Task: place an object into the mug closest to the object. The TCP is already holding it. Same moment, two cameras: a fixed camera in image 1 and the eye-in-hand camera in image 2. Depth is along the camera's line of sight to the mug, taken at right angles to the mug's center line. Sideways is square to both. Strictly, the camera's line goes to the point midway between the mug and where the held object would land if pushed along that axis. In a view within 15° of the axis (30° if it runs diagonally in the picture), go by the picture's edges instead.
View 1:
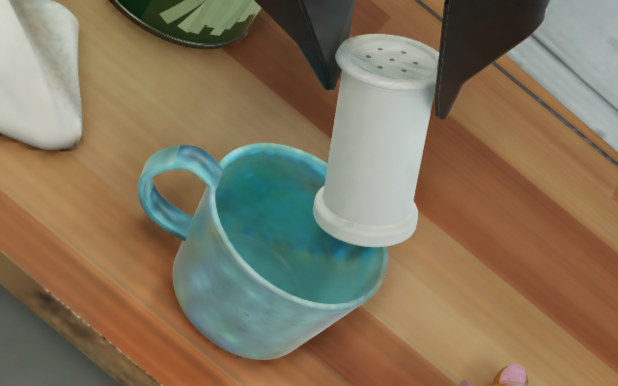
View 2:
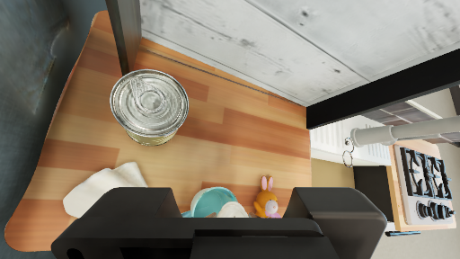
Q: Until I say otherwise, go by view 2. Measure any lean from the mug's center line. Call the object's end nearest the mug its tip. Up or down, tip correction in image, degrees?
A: Up 7°
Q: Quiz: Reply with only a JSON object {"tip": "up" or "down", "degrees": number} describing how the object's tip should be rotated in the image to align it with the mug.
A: {"tip": "up", "degrees": 7}
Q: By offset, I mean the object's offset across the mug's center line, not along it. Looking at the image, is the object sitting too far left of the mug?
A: No
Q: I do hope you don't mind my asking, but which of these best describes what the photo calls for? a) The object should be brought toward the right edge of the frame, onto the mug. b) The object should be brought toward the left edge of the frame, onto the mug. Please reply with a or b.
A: b
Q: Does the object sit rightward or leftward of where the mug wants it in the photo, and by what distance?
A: Rightward, 13 mm
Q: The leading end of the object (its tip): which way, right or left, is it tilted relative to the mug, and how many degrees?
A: Right, 25°
